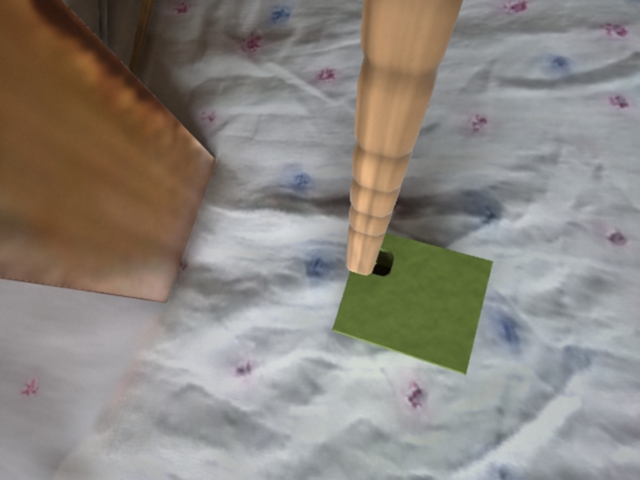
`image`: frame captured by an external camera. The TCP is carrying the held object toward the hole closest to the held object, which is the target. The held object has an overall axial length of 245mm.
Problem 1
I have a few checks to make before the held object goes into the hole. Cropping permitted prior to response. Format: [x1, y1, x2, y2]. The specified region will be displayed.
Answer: [310, 210, 410, 310]
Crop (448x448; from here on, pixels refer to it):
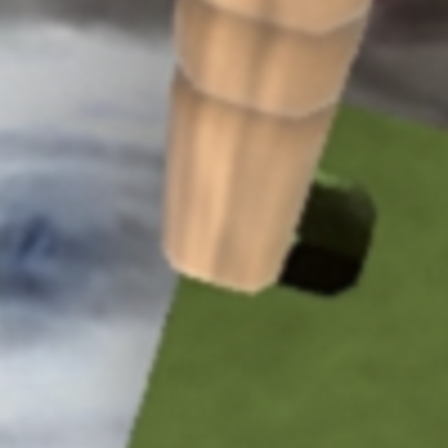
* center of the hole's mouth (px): (309, 230)
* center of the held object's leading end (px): (229, 227)
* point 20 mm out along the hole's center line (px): (303, 165)

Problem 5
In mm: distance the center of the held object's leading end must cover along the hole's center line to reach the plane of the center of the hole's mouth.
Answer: Can't tell exactly when looking along the axis: probably 12 to 24 mm. A side view would settle it.
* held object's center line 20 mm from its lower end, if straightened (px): (203, 150)
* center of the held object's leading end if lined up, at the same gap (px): (305, 183)
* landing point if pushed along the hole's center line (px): (243, 269)

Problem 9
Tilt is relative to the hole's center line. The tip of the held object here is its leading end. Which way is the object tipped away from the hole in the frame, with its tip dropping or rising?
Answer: dropping

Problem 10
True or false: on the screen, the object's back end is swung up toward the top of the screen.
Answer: True

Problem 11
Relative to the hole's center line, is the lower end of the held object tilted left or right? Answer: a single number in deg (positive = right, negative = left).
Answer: -7

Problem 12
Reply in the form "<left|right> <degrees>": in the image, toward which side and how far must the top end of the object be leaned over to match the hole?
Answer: left 7

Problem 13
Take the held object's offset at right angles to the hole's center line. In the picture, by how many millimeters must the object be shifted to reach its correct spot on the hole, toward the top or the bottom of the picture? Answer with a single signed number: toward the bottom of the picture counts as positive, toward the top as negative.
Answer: -2.4 mm

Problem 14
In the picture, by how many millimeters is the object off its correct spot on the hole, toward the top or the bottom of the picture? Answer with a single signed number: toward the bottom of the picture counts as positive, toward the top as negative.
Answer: +2.4 mm
